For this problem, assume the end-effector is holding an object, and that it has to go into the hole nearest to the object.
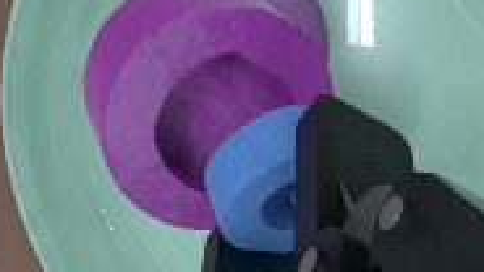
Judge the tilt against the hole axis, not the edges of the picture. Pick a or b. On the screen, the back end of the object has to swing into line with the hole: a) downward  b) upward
b

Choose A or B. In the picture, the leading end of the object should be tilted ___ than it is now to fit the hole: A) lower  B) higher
A

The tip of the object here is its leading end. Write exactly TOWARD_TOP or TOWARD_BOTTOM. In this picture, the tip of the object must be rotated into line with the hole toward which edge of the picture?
TOWARD_BOTTOM

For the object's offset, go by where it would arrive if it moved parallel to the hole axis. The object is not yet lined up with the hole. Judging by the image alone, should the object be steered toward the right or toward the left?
Toward the left
